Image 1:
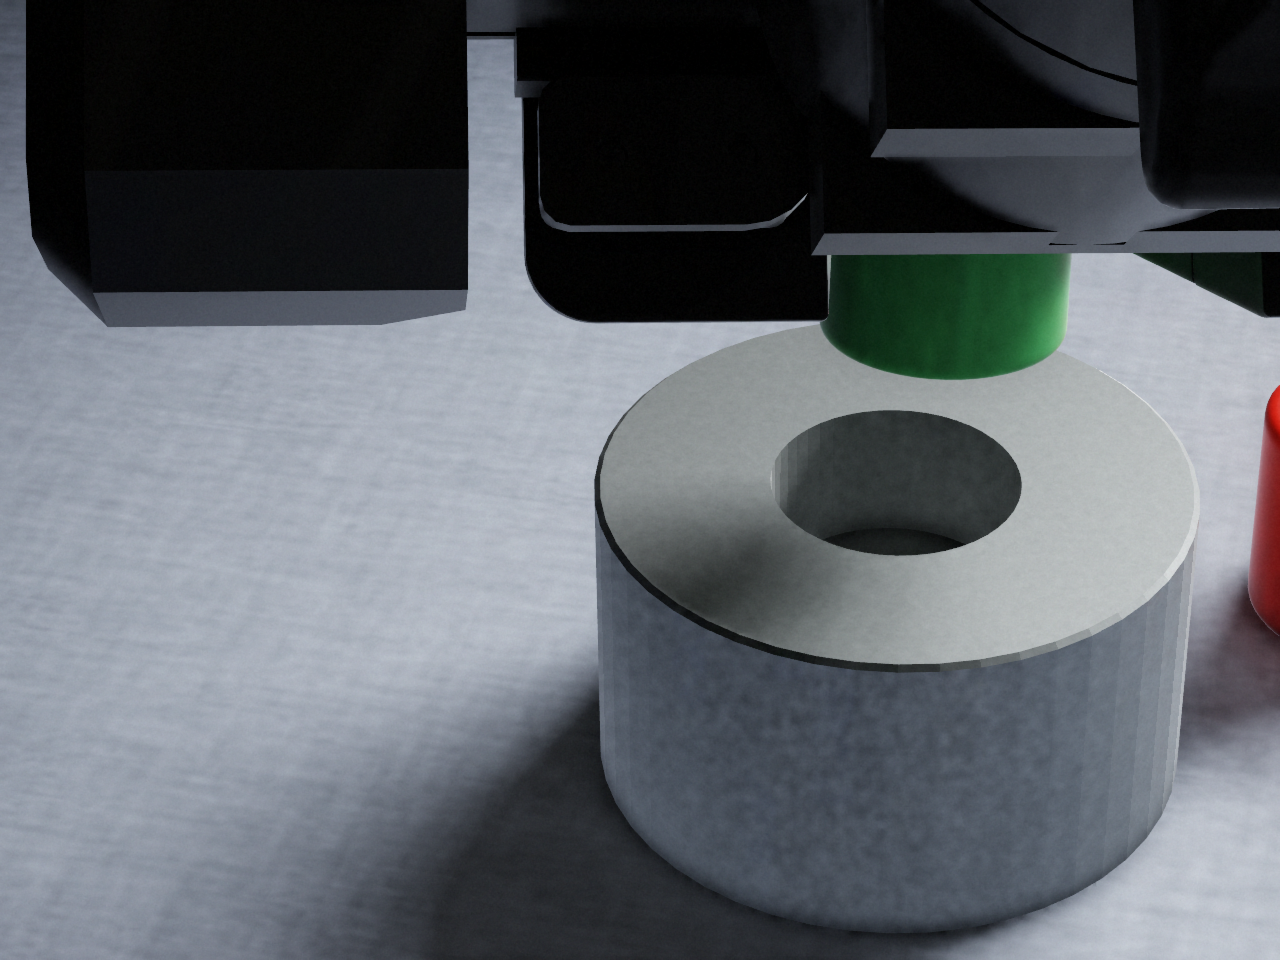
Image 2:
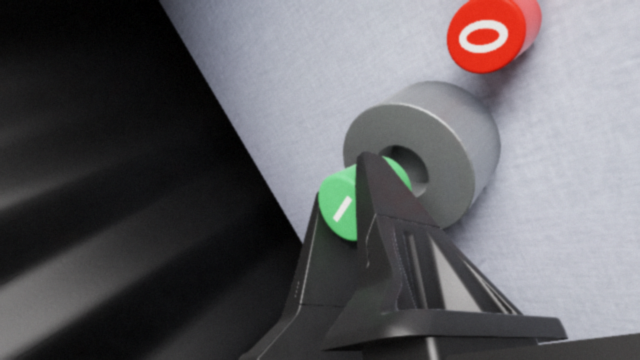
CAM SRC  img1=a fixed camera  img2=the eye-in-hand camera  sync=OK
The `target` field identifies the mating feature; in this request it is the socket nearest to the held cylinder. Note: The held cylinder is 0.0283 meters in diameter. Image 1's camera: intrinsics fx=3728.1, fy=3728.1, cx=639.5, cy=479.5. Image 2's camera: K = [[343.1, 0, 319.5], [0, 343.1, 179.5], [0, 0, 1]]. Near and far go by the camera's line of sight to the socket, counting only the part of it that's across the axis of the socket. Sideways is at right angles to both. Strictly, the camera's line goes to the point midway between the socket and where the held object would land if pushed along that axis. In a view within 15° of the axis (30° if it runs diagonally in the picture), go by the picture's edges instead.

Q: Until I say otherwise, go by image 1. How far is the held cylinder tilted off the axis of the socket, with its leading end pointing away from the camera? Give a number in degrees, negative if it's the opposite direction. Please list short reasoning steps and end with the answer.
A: If it were straight, the held cylinder would be seen about 57° from end-on
It's seen about 66° from end-on
Its tail end leans 66 - 57 = 9° farther from the camera, so its leading end points closer to the camera
Answer: -9
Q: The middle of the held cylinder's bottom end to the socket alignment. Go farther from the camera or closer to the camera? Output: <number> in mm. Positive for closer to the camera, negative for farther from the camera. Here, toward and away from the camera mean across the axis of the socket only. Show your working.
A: Image 1: leading end at (942, 331), socket at (895, 480)
Image 2: leading end at (385, 185), socket at (400, 172)
Let g be the gap along the axis, d the offset away from image 1's camera, and s the offset to the right in image 1
s ≈ 4.7 mm
In image 1 it looks 17.3 mm out along the axis: 0.82 g + 0.58 d = 17.3
In image 2 it looks -0.3 mm across the axis (down is positive): -0.97 d + 0.23 s = -0.3
Solving: g = 20.1 mm, d = 1.4 mm
Answer: +1.4
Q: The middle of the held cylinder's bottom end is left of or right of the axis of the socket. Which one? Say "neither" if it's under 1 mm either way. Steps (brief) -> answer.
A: Leading end at (942, 331), socket at (895, 480)
Gap along the axis ≈ 20.2 mm
Pushed straight in, it lands at (936, 475)
Its miss has a component of 40.3 px right
Scale that way ≈ 8.51 px/mm
Offset = 40.3 / 8.51 = 4.7 mm
Answer: right
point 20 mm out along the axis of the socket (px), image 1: (900, 338)
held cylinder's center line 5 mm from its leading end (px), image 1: (944, 292)
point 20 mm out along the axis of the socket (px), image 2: (379, 191)
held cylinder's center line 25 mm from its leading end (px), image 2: (349, 205)
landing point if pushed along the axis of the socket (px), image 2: (405, 167)
